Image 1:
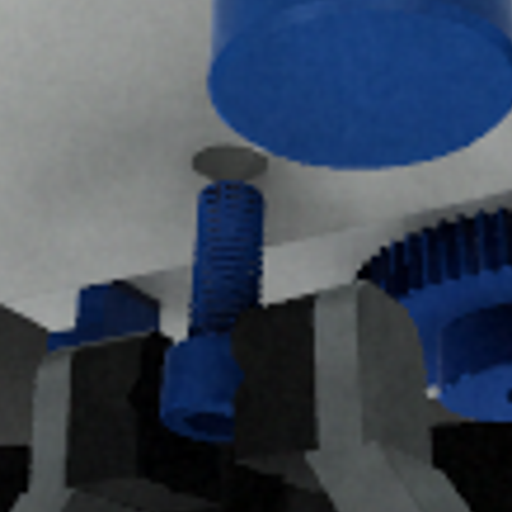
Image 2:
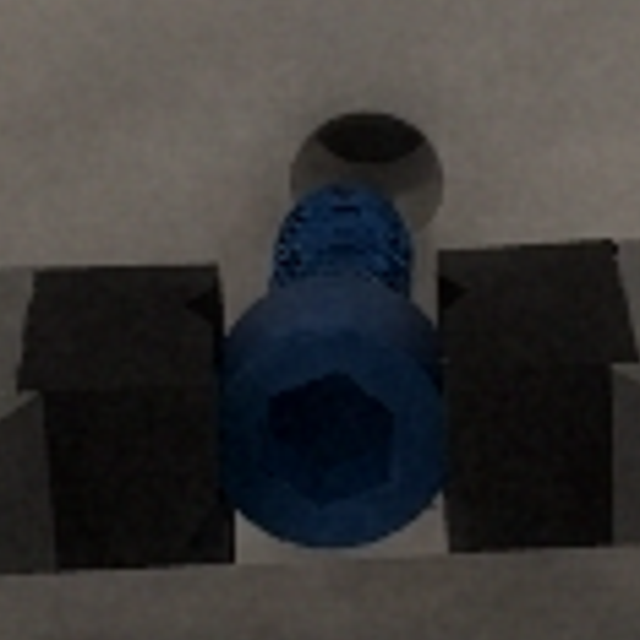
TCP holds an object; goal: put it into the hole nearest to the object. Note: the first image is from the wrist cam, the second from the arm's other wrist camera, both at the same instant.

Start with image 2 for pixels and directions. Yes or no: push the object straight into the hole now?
No. Tilt the object's tail end 3 degrees away from the camera, pivoting on its leading end. Shift the object 1 mm right and 3 mm towards the camera. Then slide it straight in.

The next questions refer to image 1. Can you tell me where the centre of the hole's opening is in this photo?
(230, 164)

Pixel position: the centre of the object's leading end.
(232, 197)

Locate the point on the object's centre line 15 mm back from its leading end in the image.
(225, 313)

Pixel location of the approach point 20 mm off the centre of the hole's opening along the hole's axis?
(225, 324)

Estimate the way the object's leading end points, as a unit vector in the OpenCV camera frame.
[0.07, -0.82, 0.57]

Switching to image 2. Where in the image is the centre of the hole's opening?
(367, 183)

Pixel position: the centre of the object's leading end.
(344, 248)

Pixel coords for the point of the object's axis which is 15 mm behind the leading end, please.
(338, 343)

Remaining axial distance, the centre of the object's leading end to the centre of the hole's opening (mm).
3 mm

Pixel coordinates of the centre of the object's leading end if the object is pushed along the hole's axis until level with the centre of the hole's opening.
(345, 230)

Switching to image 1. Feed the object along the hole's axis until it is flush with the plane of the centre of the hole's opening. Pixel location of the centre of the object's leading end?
(232, 178)
